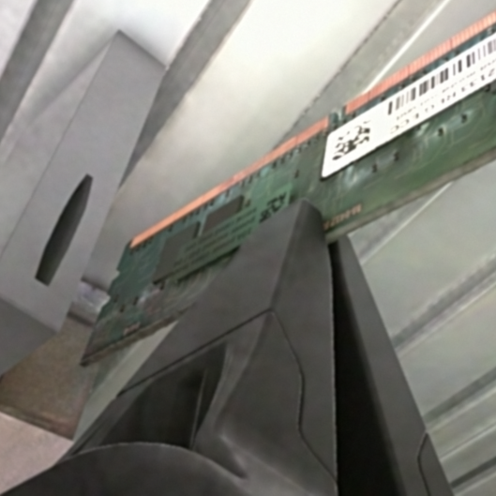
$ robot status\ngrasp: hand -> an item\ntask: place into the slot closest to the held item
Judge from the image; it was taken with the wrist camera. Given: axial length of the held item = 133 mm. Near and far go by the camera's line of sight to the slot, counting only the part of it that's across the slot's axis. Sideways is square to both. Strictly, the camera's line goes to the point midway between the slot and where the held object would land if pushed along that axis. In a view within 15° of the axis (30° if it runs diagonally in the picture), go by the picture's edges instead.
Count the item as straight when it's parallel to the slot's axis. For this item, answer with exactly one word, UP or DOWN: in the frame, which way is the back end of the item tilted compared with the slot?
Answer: DOWN
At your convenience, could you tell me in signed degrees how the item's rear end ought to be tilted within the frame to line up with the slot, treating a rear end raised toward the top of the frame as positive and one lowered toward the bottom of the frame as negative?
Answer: +4°
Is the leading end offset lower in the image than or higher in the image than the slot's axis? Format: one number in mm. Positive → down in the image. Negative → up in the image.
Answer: 17.5
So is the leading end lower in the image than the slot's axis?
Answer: Yes
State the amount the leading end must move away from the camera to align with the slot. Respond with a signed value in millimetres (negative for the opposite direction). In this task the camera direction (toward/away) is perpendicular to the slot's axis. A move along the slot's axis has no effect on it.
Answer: 7.9
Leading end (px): (106, 301)
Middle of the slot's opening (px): (67, 225)
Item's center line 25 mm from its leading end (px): (186, 255)
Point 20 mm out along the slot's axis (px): (120, 179)
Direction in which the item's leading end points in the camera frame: [-0.71, 0.45, 0.54]
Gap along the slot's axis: 3.5 mm
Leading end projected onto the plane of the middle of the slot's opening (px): (97, 308)
